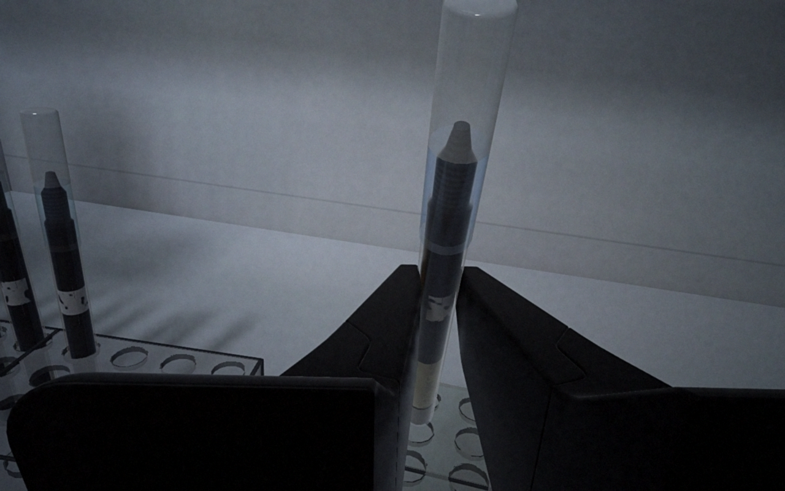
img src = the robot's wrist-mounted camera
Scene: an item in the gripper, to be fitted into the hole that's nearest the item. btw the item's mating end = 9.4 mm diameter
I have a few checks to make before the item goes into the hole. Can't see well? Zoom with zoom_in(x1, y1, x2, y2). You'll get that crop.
zoom_in(340, 290, 520, 470)
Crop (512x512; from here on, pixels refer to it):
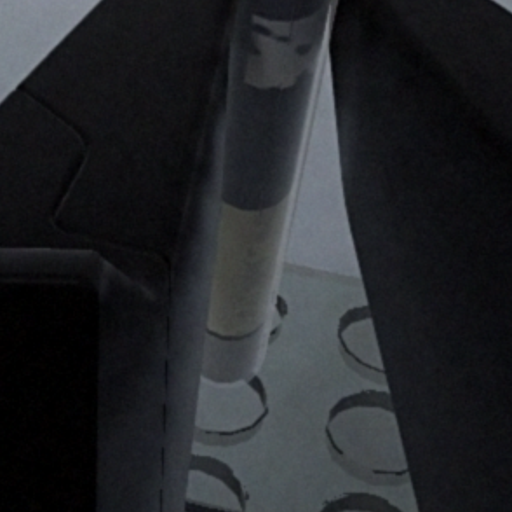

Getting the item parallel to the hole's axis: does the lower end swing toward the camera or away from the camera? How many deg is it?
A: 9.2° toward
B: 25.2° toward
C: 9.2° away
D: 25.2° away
B

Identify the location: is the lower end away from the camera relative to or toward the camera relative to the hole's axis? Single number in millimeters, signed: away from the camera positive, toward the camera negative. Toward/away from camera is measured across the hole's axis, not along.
+1.7

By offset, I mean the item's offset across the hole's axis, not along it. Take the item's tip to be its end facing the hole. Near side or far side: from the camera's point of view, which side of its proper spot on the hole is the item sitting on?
Far side

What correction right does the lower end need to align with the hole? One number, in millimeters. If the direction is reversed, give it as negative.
-0.2
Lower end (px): [223, 347]
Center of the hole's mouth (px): [216, 393]
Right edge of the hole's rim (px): [267, 401]
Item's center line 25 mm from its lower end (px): [238, 248]
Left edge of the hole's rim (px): [165, 386]
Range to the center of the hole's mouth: 17.4 cm
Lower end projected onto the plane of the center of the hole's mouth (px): [219, 383]
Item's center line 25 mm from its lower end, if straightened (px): [245, 167]
